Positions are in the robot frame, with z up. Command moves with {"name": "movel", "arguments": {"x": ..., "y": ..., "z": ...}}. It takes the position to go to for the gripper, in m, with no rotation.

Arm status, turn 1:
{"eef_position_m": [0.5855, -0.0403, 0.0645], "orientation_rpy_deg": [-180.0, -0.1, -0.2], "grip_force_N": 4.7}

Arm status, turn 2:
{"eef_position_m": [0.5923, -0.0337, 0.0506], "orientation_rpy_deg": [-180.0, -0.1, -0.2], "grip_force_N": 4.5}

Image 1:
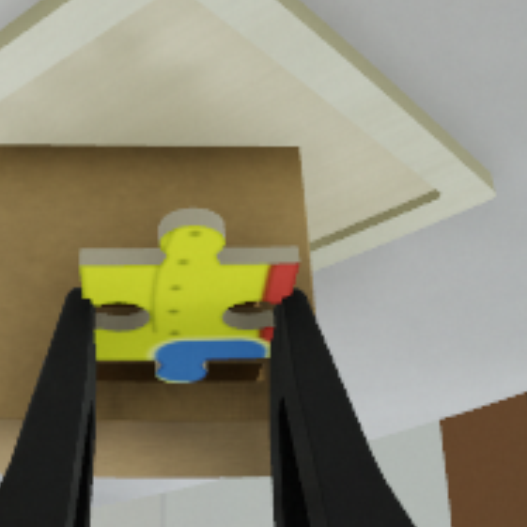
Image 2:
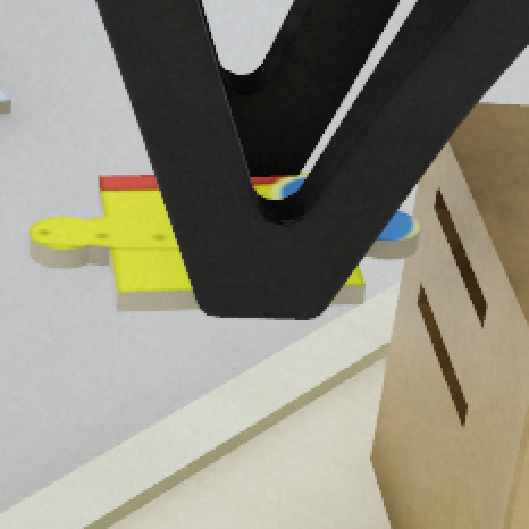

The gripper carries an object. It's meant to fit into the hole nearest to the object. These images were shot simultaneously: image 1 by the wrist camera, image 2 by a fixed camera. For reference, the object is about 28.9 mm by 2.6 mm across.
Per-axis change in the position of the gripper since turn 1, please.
[0.0068, 0.0066, -0.0139]
